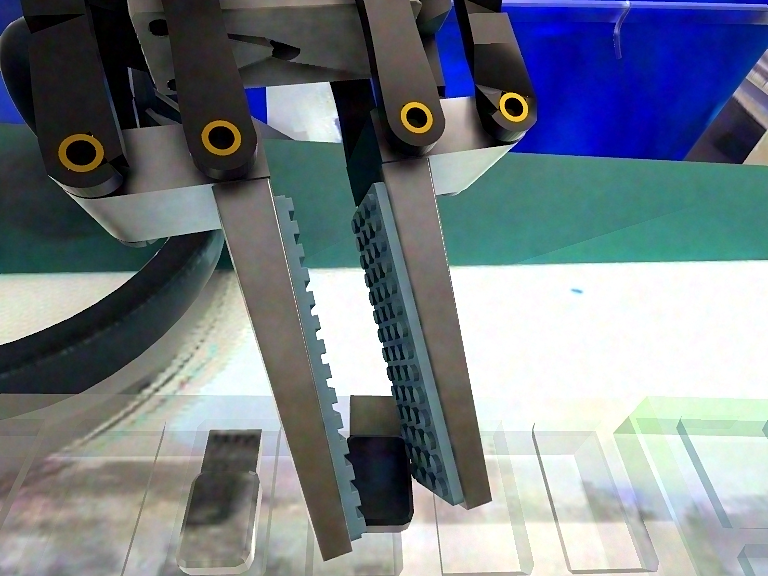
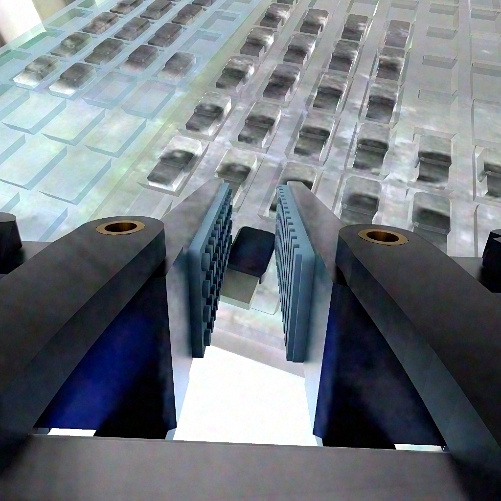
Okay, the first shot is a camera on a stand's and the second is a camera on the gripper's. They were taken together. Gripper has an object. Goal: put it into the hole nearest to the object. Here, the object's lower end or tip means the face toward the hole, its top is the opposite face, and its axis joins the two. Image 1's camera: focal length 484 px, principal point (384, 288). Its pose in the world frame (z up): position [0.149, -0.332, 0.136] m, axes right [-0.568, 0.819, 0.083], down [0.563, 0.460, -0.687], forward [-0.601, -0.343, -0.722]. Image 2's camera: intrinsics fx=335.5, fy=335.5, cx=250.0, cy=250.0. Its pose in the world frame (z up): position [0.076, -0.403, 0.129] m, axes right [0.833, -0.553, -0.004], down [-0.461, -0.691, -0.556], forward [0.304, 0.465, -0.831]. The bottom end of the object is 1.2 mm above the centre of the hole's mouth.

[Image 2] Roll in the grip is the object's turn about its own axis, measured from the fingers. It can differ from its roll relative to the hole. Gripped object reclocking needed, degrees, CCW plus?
+17°

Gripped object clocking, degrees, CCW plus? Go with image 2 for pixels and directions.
-17°

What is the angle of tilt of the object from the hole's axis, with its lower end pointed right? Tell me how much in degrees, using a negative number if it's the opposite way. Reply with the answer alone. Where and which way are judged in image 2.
0

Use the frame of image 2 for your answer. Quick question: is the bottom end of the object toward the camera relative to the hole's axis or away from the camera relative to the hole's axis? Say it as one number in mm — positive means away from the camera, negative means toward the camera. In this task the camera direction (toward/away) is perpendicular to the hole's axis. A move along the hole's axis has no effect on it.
-3.6

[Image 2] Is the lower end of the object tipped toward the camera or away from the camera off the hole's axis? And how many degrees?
Toward, 2°
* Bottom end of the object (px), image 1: (374, 465)
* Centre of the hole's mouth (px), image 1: (354, 491)
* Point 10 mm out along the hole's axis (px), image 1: (356, 472)
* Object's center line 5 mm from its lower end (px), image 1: (376, 456)
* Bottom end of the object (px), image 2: (246, 271)
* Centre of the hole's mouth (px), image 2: (264, 264)
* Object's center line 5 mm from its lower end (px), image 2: (246, 263)
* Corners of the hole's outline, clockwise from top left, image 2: (253, 221), (302, 234), (276, 315), (220, 297)
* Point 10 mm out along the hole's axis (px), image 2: (264, 248)
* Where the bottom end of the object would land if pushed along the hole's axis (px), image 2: (246, 272)
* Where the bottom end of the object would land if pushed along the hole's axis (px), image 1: (374, 467)
